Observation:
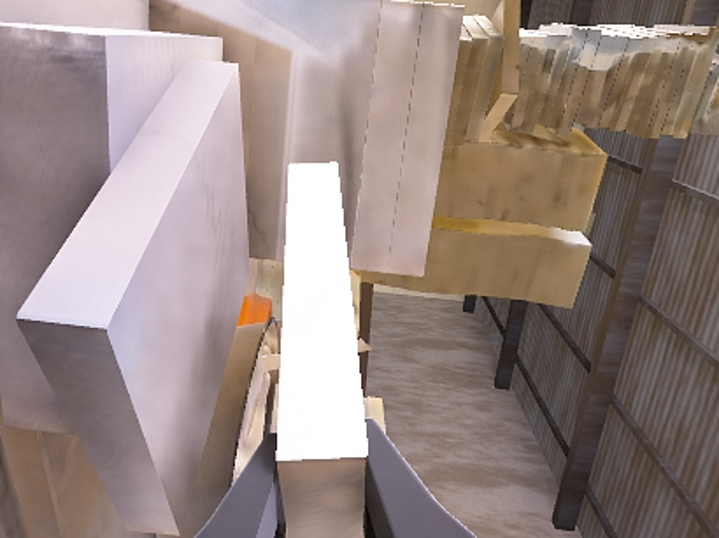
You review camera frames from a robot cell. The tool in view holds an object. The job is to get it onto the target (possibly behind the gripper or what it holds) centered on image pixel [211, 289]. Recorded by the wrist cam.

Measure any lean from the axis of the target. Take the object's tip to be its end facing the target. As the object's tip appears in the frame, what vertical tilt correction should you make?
Tip tilted up
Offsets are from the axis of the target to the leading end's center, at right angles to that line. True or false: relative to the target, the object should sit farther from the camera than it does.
False
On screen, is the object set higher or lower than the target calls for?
lower
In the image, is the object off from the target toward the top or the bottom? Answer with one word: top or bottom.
bottom
